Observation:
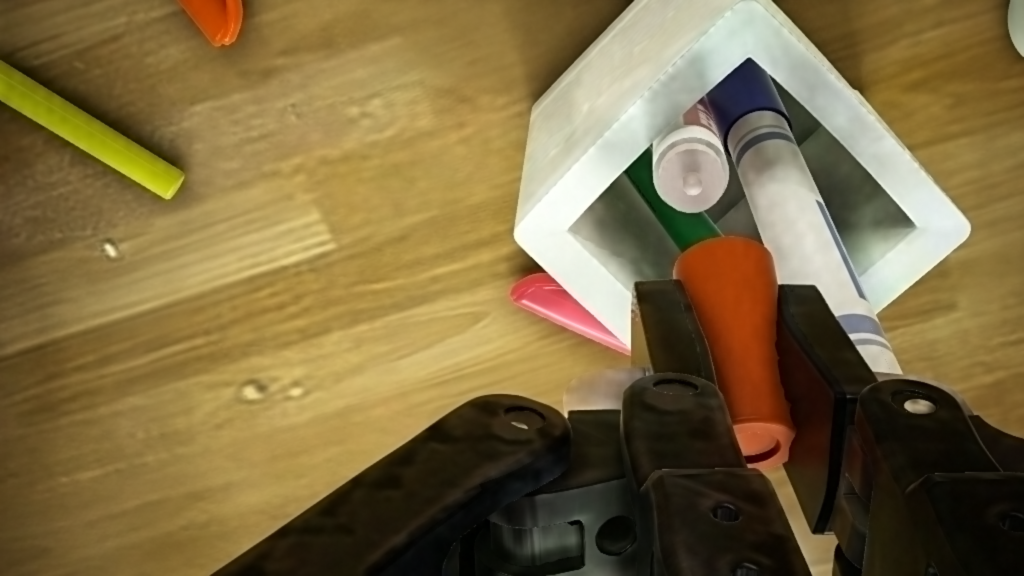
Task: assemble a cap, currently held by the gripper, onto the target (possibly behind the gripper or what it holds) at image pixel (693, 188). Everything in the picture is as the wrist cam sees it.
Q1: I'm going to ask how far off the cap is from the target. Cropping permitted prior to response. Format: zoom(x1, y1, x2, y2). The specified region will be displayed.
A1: zoom(560, 130, 880, 450)
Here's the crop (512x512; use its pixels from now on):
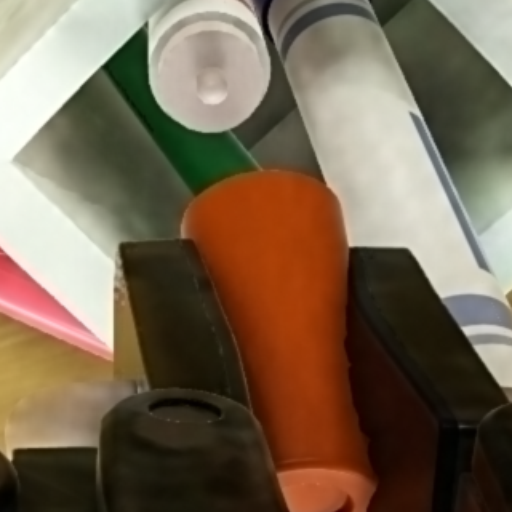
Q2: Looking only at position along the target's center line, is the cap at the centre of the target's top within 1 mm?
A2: No
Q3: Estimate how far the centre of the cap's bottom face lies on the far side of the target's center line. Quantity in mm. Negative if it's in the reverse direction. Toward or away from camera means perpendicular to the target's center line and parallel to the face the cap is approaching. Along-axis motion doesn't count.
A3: 5.0
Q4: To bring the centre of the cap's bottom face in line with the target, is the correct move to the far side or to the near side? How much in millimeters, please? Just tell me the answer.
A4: 5.0 mm to the near side
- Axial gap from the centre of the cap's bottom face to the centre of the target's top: 25.3 mm
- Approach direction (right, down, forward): [0.07, -0.42, 0.91]
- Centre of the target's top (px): (213, 93)
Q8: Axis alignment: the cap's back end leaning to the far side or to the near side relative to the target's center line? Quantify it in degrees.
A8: 26 degrees to the far side
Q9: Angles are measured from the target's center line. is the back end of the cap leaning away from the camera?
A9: yes
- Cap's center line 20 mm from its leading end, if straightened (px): (285, 310)
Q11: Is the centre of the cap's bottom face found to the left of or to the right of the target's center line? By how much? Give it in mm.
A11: 1.3 mm right
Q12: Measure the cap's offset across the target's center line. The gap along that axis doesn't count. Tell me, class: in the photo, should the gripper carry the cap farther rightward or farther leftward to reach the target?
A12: It should carry it farther leftward.
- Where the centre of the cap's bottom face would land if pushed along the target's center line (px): (235, 131)
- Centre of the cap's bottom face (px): (260, 220)
